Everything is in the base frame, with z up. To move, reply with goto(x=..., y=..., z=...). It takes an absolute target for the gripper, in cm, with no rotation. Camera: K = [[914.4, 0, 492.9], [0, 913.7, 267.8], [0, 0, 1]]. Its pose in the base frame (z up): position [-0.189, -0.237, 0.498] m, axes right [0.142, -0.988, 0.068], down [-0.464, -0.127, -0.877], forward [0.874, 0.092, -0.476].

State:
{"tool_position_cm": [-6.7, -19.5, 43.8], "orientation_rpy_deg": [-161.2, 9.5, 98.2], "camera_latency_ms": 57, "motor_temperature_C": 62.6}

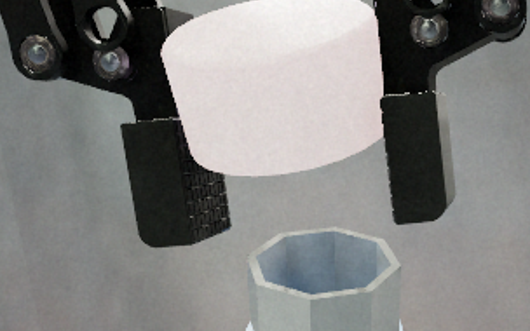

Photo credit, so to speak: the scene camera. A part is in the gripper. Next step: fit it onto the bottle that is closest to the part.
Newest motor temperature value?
62.6 C
